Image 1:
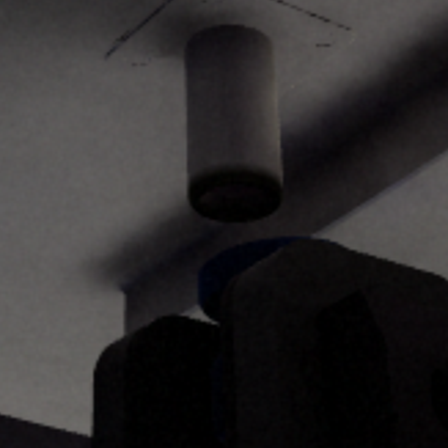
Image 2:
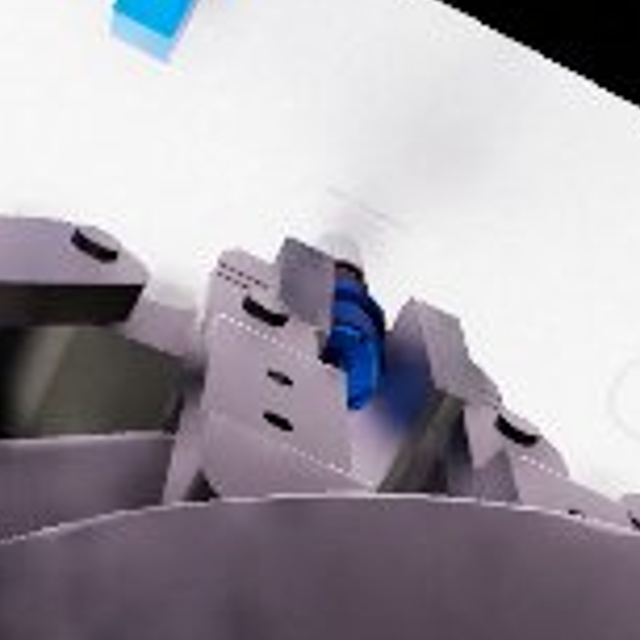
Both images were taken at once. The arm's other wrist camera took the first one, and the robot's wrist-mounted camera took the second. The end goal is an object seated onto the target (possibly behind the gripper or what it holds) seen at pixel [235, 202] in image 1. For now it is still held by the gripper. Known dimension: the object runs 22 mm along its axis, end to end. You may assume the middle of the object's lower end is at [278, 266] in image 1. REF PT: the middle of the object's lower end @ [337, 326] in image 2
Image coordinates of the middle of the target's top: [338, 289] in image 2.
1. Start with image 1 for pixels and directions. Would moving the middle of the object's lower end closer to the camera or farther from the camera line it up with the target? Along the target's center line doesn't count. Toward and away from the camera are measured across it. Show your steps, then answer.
Image 1: leading end at [278, 266], target at [235, 202]
Image 2: leading end at [337, 326], target at [338, 289]
Let g be the gap along the axis, d the offset away from image 1's camera, and s the offset to the right in image 1
s ≈ 3.5 mm
In image 1 it looks 5.7 mm out along the axis: 0.88 g + 0.48 d - 0.01 s = 5.7
In image 2 it looks -0.5 mm across the axis (right is positive): -0.99 d + 0.13 s = -0.5
Solving: g = 6.0 mm, d = 1.0 mm
Final answer: Closer
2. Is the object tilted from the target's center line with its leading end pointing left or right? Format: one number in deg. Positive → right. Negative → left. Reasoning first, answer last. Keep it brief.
Leading end at [278, 266]
10 mm back along its center line: [289, 374]
If it were straight, that would be at [283, 372]
The difference has a component of 5.8 px right
At about 12.13 px/mm, that's 5.8 / 12.13 = 0.5 mm
Its tail end leans asin(0.5 / 10) = 3° that way, so its leading end points left
Final answer: -3
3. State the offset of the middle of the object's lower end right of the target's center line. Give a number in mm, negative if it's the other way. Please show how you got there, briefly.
Leading end at [278, 266], target at [235, 202]
Gap along the axis ≈ 6.0 mm
Pushed straight on, it lands at [275, 206]
Its miss has a component of 39.3 px right
Scale that way ≈ 11.38 px/mm
Offset = 39.3 / 11.38 = 3.5 mm
Final answer: +3.5
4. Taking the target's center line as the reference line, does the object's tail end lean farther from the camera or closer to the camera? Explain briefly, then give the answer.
If it were straight, the object would be seen about 64° from end-on
It's seen about 67° from end-on
Its tail end leans 67 - 64 = 3° farther from the camera, so its leading end points closer to the camera
Final answer: Farther
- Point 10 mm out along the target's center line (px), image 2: [339, 310]
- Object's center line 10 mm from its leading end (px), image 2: [334, 353]
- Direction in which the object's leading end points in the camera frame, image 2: [-0.01, -0.18, 0.98]
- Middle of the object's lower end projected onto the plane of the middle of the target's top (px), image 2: [336, 314]
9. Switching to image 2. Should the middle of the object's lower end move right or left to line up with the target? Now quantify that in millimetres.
Right, 0.5 mm
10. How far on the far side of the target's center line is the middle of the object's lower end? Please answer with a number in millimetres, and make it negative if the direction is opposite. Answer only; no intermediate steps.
+3.5
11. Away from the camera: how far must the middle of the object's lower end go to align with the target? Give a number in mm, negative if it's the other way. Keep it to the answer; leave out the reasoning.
-3.5
